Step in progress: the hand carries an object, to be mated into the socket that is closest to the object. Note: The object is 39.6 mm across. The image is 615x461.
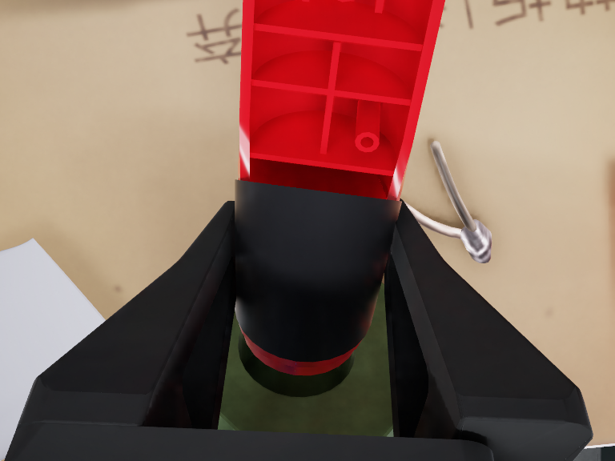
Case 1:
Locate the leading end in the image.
[301, 325]
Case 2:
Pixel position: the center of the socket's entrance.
[297, 344]
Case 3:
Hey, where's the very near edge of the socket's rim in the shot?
[289, 396]
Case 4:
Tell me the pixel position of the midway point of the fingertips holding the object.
[312, 215]
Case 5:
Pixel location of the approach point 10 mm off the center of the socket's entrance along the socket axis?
[299, 326]
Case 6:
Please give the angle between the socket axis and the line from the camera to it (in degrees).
36 deg
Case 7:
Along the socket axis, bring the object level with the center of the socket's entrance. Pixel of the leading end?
[293, 377]
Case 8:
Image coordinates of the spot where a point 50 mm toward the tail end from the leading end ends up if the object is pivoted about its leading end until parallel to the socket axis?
[320, 198]
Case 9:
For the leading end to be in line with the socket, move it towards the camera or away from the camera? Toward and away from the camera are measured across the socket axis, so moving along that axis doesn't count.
away
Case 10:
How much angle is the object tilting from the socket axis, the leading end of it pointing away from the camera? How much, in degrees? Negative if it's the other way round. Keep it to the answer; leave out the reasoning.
-1
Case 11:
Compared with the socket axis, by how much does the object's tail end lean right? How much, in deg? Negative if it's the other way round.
-1
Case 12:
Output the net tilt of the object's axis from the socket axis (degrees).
1 deg
